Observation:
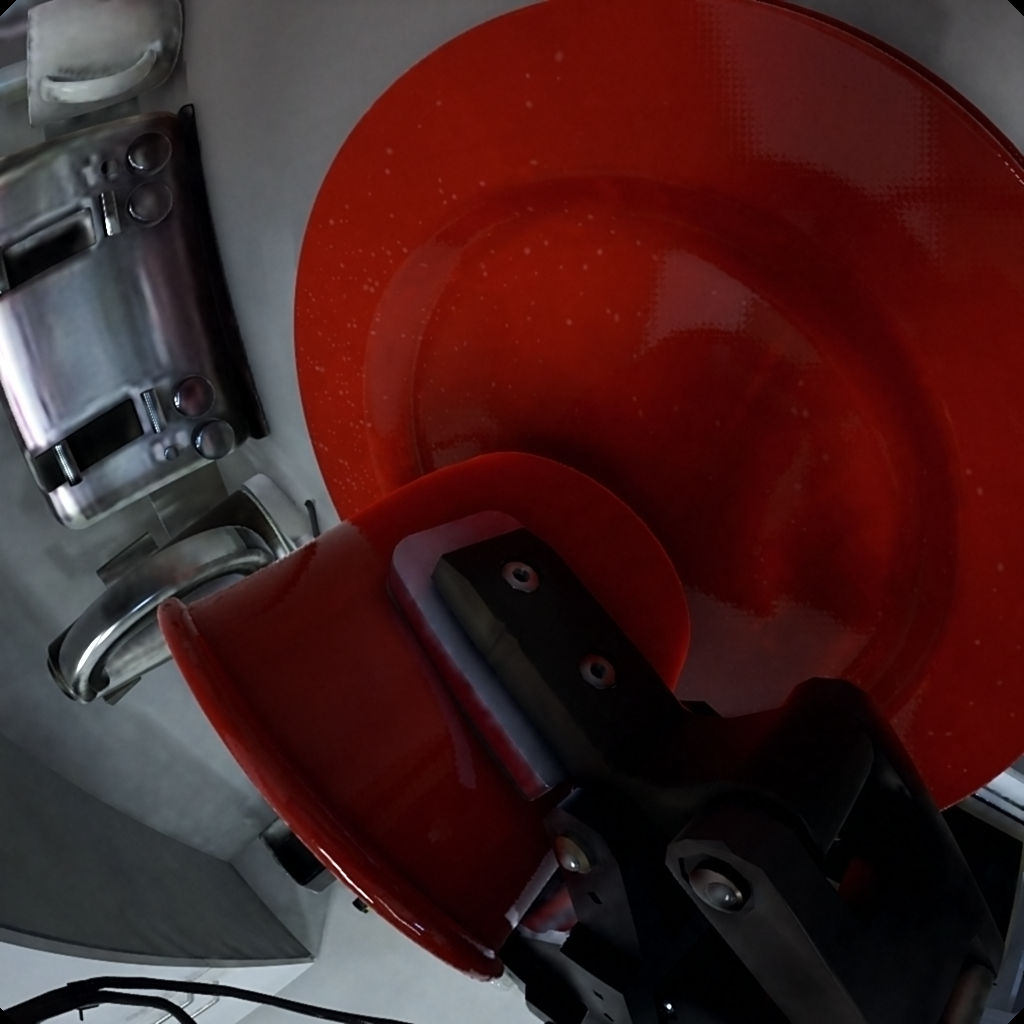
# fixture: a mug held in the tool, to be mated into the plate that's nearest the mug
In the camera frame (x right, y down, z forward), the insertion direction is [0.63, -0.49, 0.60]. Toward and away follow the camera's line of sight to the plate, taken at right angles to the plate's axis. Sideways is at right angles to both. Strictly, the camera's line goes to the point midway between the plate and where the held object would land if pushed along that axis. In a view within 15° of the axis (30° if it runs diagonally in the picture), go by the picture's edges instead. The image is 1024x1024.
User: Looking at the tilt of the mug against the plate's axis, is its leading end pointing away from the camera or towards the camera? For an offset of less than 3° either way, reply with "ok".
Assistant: Away
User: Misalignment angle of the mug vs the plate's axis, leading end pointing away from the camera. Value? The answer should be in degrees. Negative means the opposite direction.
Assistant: 5
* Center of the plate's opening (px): (564, 573)
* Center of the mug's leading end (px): (550, 587)
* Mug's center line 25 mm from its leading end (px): (489, 645)
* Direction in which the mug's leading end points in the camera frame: [0.61, -0.44, 0.66]
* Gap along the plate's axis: 6 mm
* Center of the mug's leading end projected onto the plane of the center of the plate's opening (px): (563, 574)
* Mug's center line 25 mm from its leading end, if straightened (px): (487, 648)
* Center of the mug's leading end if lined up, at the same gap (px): (551, 586)
